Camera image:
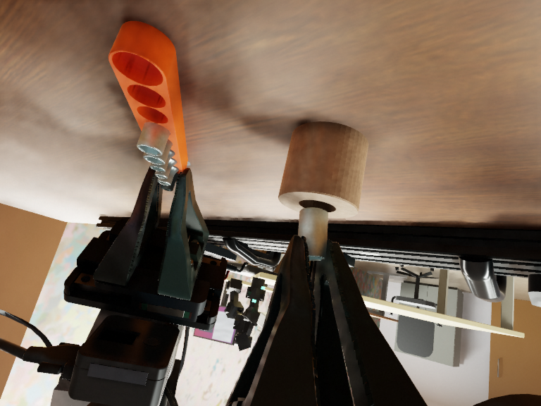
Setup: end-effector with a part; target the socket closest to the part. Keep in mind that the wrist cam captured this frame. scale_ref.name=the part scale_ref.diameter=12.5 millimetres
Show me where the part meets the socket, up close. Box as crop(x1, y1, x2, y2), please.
crop(270, 160, 370, 260)
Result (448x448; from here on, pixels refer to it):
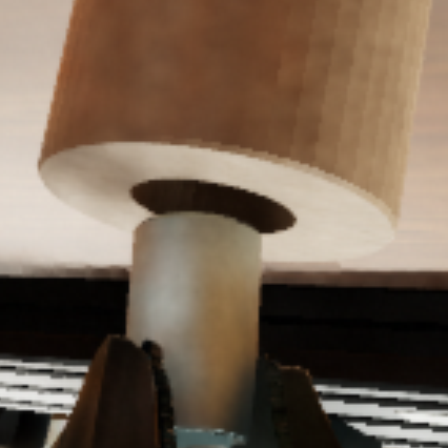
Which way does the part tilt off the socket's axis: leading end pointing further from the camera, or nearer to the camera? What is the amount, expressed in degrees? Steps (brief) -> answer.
Leading end at (197, 231)
20 mm back along its center line: (185, 435)
If it were straight, that would be at (159, 432)
The difference has a component of 1.1 px nearer to the camera
At about 1.49 px/mm, that's 1.1 / 1.49 = 0.7 mm
Its tail end leans asin(0.7 / 20) = 2° that way, so its leading end points further from the camera
So: 2° further
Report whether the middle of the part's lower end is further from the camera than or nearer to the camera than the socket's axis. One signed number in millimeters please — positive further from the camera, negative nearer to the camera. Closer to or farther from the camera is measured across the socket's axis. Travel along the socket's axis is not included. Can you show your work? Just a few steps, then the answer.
Leading end at (197, 231), socket at (212, 207)
Gap along the axis ≈ 2.0 mm
Pushed straight in, it lands at (201, 212)
Its miss has a component of 6.4 px further from the camera
Scale that way ≈ 2.92 px/mm
Offset = 6.4 / 2.92 = 2.2 mm
So: 2.2
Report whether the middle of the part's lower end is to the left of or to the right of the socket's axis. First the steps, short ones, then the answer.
Leading end at (197, 231), socket at (212, 207)
Gap along the axis ≈ 2.0 mm
Pushed straight in, it lands at (201, 212)
Its miss has a component of 10.1 px to the left
Scale that way ≈ 10.39 px/mm
Offset = 10.1 / 10.39 = 1.0 mm
So: Left
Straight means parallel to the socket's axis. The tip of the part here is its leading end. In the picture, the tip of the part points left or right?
left
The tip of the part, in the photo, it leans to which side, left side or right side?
left
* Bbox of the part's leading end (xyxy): [134, 210, 262, 250]
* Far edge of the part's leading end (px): (194, 249)
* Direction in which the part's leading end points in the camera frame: [0.10, -0.94, 0.32]
